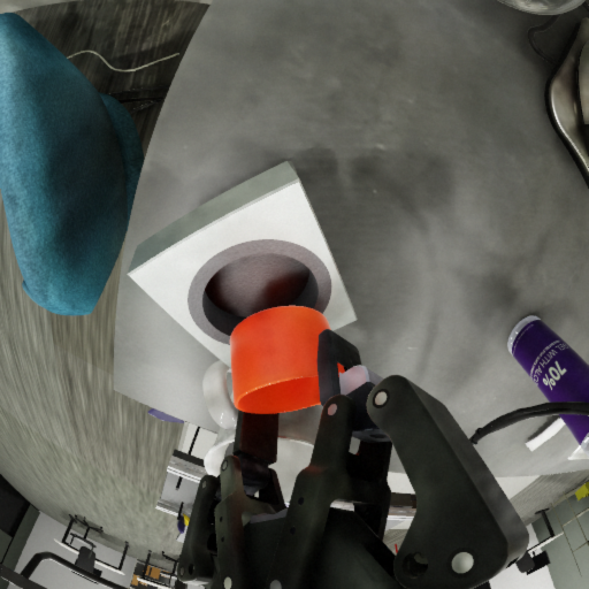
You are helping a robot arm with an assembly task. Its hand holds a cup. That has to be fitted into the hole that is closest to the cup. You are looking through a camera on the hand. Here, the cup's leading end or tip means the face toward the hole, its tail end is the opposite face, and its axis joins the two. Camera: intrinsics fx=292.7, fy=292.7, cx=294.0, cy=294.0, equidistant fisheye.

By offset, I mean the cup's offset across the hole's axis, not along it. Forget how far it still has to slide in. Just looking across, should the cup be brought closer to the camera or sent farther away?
closer
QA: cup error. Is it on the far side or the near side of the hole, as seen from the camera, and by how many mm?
Far side, 18 mm
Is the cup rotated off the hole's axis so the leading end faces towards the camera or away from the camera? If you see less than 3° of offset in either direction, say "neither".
Towards
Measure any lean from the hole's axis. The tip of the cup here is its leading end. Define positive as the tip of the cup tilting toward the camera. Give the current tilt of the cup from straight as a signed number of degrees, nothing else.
10
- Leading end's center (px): [279, 332]
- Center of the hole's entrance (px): [261, 302]
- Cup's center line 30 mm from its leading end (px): [290, 387]
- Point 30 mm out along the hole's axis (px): [271, 352]
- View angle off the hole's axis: 44°
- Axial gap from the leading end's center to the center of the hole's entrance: 5 mm
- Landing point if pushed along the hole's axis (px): [277, 324]
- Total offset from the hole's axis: 19 mm
